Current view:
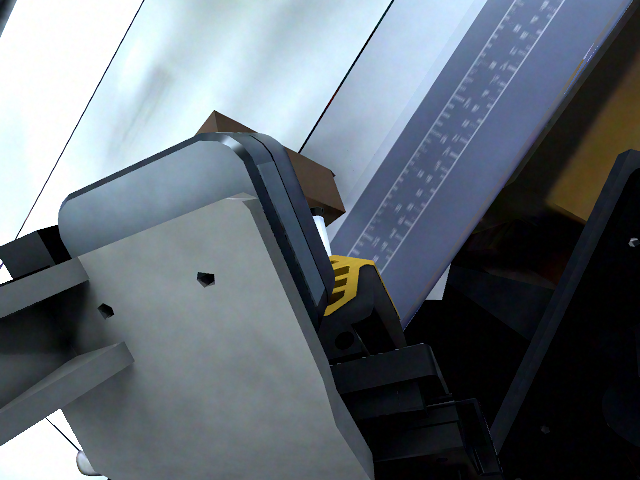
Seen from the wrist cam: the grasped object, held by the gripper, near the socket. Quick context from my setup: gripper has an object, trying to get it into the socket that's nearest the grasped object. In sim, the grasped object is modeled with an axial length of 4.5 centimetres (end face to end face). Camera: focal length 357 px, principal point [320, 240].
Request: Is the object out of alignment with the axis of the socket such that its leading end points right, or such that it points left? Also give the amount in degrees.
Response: right, 6°

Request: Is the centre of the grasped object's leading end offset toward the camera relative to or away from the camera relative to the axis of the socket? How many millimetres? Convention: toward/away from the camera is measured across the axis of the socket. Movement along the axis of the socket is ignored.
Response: toward, 4.4 mm

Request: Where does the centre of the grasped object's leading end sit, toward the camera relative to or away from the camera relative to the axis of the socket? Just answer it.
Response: toward
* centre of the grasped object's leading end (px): [315, 220]
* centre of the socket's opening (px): [313, 213]
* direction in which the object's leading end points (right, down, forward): [-0.15, -0.86, 0.49]
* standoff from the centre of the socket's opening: 7.4 mm
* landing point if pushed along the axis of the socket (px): [312, 208]
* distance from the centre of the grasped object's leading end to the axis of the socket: 4.4 mm
